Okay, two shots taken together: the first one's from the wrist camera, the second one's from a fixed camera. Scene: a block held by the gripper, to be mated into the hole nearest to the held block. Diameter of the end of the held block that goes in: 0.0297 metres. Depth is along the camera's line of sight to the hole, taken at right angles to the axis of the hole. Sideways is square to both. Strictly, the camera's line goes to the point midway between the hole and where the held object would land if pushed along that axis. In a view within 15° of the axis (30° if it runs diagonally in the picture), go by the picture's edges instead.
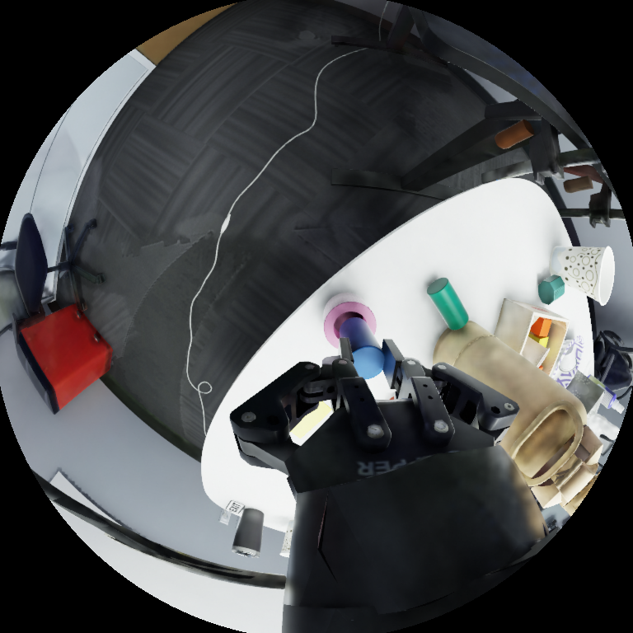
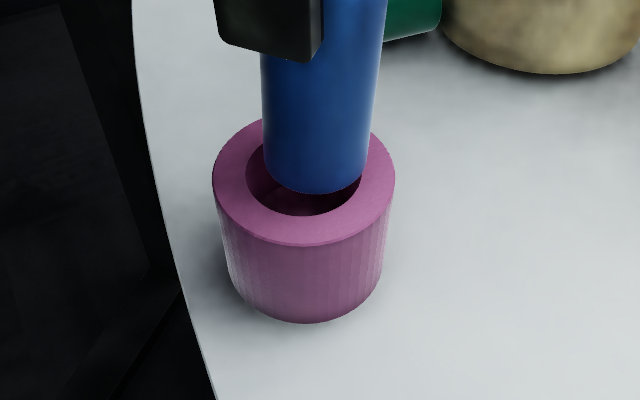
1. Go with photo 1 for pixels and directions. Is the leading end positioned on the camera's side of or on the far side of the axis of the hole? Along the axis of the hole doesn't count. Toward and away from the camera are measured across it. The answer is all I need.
Far side

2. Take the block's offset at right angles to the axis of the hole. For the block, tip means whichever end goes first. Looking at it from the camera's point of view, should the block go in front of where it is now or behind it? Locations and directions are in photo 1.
front

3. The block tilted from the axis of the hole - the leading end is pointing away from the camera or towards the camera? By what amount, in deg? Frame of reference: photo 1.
Towards, 1 degree

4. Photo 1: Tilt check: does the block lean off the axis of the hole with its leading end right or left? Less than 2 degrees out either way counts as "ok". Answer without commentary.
ok
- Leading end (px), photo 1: (354, 331)
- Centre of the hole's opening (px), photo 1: (350, 327)
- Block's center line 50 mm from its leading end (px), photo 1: (363, 356)
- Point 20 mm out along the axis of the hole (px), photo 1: (353, 335)
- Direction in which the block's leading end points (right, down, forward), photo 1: [0.01, -0.33, 0.94]
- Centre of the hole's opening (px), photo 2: (303, 170)
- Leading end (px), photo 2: (315, 157)
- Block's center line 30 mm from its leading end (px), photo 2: (318, 72)
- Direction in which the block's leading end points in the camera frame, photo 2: [-0.03, 0.65, 0.76]
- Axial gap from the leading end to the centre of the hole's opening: 3 mm
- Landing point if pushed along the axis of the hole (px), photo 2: (315, 164)
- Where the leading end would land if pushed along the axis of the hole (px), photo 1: (353, 329)

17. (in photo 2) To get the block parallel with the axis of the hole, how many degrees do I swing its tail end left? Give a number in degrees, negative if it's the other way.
1

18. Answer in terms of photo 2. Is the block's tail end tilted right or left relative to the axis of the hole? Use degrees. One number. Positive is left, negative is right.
-1
